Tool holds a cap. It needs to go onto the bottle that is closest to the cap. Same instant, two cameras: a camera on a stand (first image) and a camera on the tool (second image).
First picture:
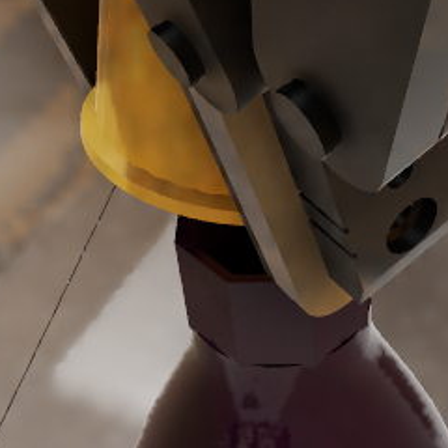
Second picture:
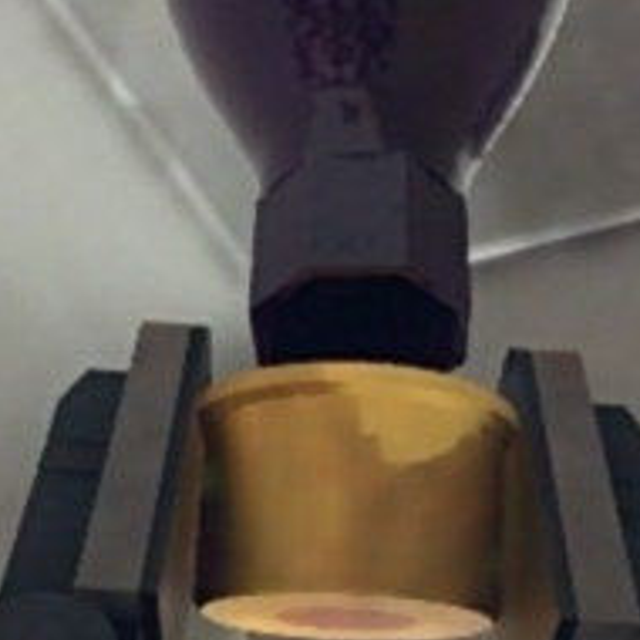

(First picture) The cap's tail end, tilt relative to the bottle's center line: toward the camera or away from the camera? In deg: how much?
7° away
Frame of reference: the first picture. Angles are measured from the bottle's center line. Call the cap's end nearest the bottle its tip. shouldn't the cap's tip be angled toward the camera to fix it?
no
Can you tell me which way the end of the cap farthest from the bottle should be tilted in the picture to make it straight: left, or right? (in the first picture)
Left
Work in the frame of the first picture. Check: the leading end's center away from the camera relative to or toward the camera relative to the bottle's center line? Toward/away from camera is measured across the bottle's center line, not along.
toward
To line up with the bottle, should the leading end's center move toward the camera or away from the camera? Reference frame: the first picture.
away
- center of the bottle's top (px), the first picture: [272, 212]
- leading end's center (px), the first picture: [228, 139]
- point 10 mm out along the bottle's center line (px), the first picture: [267, 151]
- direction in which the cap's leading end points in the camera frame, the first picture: [-0.16, 0.74, 0.66]
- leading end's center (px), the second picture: [354, 424]
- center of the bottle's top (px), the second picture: [360, 337]
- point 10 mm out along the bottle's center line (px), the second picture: [359, 411]
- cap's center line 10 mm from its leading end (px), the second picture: [350, 520]
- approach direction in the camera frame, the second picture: [0.03, -0.88, 0.48]
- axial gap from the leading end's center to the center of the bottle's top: 15.5 mm
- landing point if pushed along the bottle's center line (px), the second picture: [356, 304]
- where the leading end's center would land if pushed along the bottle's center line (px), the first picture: [238, 237]
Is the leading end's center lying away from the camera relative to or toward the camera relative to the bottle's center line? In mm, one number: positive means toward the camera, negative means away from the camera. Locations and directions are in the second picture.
5.9
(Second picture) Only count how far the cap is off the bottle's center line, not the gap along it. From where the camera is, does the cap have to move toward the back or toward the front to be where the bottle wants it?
back
